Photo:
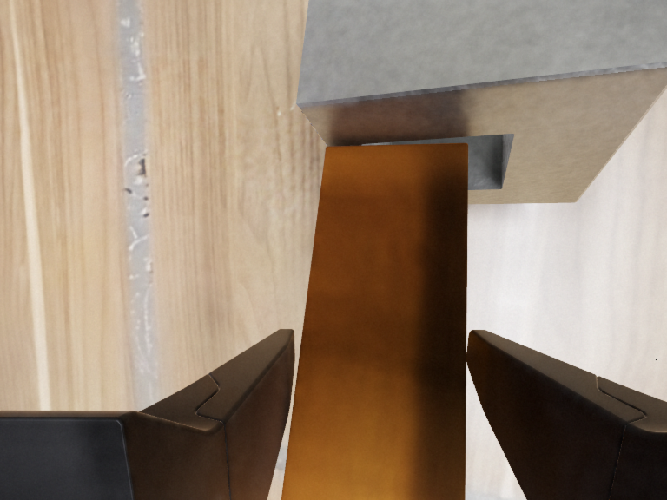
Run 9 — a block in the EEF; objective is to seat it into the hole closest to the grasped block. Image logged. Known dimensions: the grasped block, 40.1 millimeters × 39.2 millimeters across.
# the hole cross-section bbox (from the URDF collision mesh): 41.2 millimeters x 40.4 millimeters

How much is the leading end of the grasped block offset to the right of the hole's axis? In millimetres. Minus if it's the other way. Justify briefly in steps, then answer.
Leading end at [397, 176], hole at [438, 168]
Gap along the axis ≈ 2.9 mm
Pushed straight in, it lands at [398, 167]
Its miss has a component of 39.8 px left
Scale that way ≈ 3.11 px/mm
Offset = 39.8 / 3.11 = 12.8 mm
=> -12.8
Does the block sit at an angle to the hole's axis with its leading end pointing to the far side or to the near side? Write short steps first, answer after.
If it were straight, the block would be seen about 67° from end-on
It's seen about 62° from end-on
Its back end leans 67 - 62 = 5° to the near side, so its leading end points to the far side
=> far side
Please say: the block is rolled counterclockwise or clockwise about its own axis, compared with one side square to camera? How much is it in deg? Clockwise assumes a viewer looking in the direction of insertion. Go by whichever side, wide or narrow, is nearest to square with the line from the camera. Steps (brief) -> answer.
Across its leading end, its midline runs from [338, 176] to [461, 175]
Square to the camera, that would run from [337, 174] to [460, 178]
So it's rolled about 5° counterclockwise
=> counterclockwise, 5°
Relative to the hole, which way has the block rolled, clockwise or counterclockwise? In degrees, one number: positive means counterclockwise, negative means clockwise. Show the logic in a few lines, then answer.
Across its leading end, its midline runs from [338, 176] to [461, 175]
Matched to the hole, that would run from [340, 179] to [461, 172]
So it's rolled about 6° clockwise
=> -6
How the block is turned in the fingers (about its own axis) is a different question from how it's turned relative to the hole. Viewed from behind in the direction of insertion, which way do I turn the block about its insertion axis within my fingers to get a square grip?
Clockwise
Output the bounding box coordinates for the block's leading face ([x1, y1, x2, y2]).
[325, 141, 468, 201]
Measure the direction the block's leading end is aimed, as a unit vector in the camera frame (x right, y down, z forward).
[0.11, -0.95, 0.28]
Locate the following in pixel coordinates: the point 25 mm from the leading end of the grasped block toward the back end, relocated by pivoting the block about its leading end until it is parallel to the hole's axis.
[393, 250]
